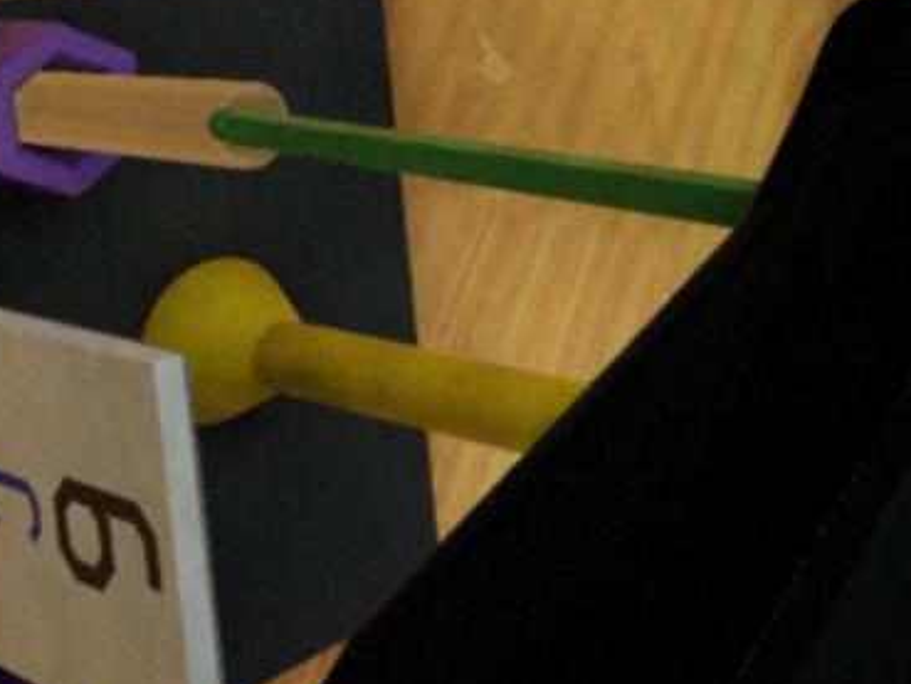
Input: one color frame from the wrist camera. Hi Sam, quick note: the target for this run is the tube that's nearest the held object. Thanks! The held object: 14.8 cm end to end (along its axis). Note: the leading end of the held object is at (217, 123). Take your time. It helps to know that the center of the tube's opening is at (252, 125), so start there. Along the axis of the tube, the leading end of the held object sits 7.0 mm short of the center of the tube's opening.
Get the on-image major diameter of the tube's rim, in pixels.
74 px
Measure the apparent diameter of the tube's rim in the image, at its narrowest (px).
64 px
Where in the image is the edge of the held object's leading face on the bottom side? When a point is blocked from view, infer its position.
(214, 138)
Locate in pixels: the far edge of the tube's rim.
(283, 128)
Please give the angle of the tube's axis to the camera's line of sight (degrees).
33°
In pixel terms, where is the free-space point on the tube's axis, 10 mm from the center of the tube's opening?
(292, 128)
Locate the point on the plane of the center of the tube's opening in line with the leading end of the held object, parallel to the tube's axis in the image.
(189, 120)
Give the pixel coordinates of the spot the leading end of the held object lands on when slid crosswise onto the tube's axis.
(280, 127)
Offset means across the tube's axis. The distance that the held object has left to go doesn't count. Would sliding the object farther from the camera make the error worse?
No
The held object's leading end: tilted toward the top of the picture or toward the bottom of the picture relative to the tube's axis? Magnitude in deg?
up, 2°
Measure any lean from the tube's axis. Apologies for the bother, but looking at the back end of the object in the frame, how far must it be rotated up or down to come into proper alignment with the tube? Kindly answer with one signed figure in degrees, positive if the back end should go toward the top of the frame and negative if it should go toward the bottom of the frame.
+2°
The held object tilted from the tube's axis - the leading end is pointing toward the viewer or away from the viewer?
away
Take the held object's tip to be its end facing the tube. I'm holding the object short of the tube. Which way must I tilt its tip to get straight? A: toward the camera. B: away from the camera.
A
